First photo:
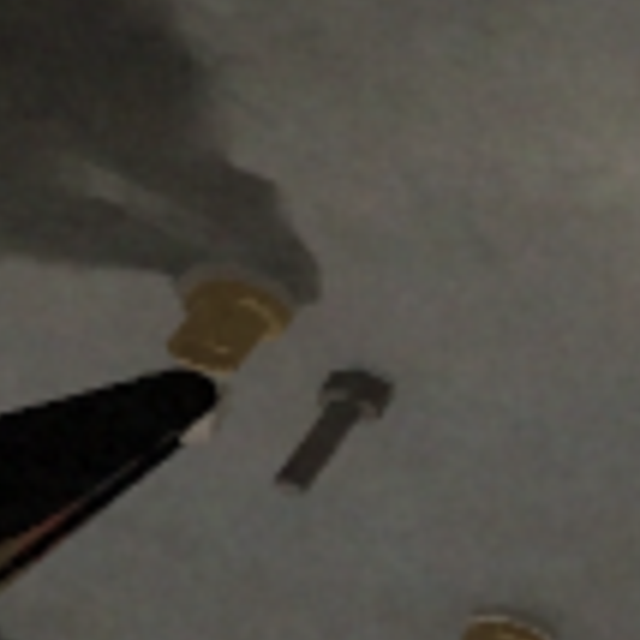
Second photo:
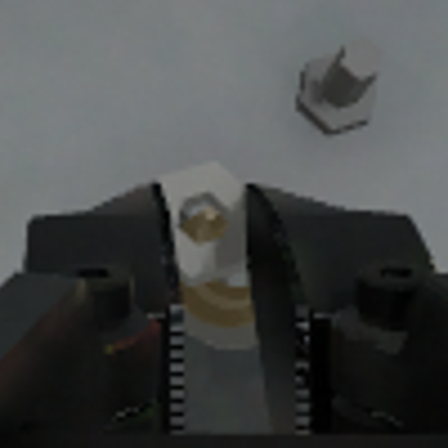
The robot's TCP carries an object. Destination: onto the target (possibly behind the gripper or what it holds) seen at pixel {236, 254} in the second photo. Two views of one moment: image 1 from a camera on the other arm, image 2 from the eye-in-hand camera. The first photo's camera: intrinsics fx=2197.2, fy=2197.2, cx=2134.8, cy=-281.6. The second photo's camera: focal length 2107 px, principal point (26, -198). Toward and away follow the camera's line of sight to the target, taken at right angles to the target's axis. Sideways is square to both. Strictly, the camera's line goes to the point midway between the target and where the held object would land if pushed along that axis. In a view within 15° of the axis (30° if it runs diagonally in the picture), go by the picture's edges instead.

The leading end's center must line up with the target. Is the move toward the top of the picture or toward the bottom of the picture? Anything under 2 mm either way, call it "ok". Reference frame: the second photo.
ok
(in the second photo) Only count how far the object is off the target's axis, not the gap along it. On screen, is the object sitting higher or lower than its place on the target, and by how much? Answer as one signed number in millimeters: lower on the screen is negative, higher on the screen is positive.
+1.5 mm
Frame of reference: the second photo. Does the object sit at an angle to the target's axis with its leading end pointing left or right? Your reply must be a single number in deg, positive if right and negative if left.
+4
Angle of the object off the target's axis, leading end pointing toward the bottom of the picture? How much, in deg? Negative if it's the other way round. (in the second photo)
+3
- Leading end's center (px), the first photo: (187, 390)
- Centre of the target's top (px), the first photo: (202, 355)
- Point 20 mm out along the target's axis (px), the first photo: (109, 472)
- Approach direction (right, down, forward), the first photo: [0.00, -0.63, 0.77]
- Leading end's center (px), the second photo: (201, 229)
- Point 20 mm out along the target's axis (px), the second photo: (260, 223)
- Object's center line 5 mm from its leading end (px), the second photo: (203, 218)
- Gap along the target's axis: 7.7 mm
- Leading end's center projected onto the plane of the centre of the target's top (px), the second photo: (193, 241)
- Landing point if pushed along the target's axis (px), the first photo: (222, 346)
